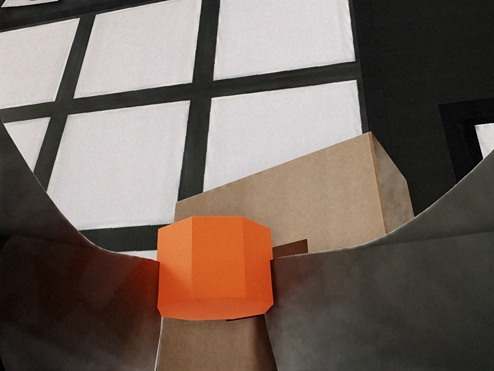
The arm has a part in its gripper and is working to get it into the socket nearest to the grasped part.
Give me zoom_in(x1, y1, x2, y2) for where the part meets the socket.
zoom_in(100, 101, 370, 371)
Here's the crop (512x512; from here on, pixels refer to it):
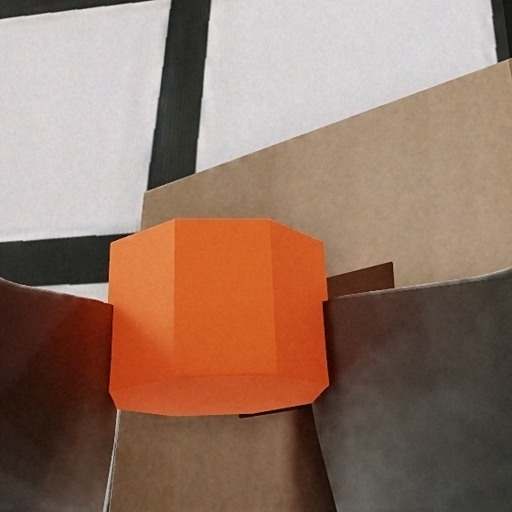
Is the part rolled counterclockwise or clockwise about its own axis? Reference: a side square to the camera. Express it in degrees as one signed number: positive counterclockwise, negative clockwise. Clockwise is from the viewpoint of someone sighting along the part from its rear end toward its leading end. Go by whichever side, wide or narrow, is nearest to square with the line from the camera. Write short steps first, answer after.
Across its leading end, its midline runs from [278, 277] to [285, 408]
Square to the camera, that would run from [297, 276] to [265, 406]
So it's rolled about 21° counterclockwise
Answer: +21
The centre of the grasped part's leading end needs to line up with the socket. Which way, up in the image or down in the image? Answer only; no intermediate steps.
Up
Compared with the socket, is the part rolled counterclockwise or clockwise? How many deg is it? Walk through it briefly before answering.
Across its leading end, its midline runs from [278, 277] to [285, 408]
Matched to the socket, that would run from [278, 277] to [285, 408]
So it's rolled about 0°
Answer: 0 deg
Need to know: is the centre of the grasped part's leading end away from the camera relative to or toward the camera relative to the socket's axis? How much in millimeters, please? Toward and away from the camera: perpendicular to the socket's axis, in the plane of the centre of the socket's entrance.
Toward, 2.2 mm
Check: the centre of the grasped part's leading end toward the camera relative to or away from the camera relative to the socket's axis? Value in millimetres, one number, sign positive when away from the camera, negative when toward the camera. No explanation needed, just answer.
-2.2
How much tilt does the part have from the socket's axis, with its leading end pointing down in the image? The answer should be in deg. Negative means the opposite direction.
-6
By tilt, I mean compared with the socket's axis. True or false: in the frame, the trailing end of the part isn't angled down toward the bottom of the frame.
False
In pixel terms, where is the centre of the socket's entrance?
[314, 341]
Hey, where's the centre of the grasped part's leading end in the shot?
[281, 340]
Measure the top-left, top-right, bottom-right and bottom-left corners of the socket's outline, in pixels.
[243, 298], [392, 261], [401, 393], [238, 418]
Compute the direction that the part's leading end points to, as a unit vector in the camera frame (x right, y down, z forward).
[0.61, 0.32, 0.72]
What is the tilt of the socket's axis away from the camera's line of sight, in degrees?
37 deg
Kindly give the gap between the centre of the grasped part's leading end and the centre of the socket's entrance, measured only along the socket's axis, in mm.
10.5 mm
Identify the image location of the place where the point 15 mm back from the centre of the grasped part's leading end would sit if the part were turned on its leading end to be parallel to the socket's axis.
[219, 312]
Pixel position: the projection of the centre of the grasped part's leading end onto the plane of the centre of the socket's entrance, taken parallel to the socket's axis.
[319, 357]
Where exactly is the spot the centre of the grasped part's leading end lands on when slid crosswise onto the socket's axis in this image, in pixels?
[277, 323]
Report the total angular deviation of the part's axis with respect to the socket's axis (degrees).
6 deg
